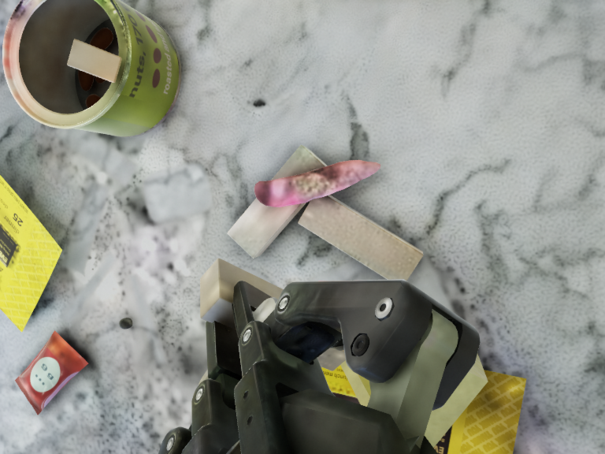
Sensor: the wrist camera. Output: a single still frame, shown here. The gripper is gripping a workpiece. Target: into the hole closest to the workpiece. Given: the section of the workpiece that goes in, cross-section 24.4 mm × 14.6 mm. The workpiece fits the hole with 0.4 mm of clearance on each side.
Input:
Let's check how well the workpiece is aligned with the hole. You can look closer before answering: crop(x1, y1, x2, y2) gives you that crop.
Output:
crop(160, 104, 510, 454)
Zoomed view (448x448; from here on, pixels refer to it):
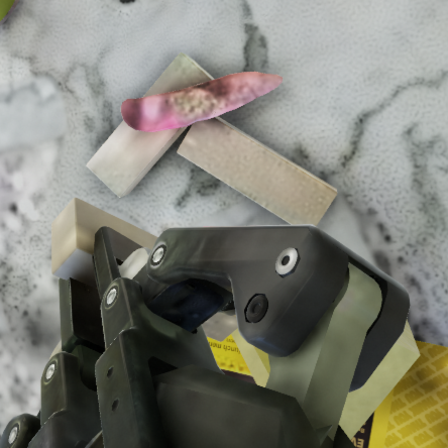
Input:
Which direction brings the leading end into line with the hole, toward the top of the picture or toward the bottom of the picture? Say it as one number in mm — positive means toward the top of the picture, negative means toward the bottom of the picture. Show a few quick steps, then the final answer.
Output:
Leading end at (226, 306), hole at (273, 349)
Gap along the axis ≈ 30.2 mm
Pushed straight in, it lands at (282, 331)
Its miss has a component of 20.4 px toward the top of the picture
Scale that way ≈ 2.49 px/mm
Offset = 20.4 / 2.49 = 8.2 mm
=> -8.2
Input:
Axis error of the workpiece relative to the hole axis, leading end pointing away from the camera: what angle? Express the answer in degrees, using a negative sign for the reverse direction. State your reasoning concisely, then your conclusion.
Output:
If it were straight, the workpiece would be seen about 56° from end-on
It's seen about 50° from end-on
Its back end leans 56 - 50 = 6° nearer to the camera, so its leading end points further from the camera
=> 6
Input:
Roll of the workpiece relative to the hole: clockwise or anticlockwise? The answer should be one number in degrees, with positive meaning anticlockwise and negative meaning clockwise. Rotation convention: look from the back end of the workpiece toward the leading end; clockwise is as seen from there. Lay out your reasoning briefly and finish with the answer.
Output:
Across its leading end, its midline runs from (214, 317) to (239, 295)
Matched to the hole, that would run from (215, 320) to (237, 292)
So it's rolled about 14° clockwise
=> -14
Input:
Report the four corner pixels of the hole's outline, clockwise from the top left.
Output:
(272, 316), (297, 355), (274, 385), (251, 343)
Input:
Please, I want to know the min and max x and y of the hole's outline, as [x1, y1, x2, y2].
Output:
[251, 316, 297, 385]
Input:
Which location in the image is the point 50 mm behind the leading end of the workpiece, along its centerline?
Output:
(124, 261)
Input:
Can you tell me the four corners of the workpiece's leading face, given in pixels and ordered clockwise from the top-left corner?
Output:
(207, 293), (231, 272), (247, 321), (221, 343)
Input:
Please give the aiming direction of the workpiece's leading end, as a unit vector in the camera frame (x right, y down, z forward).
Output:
[0.75, 0.44, 0.50]
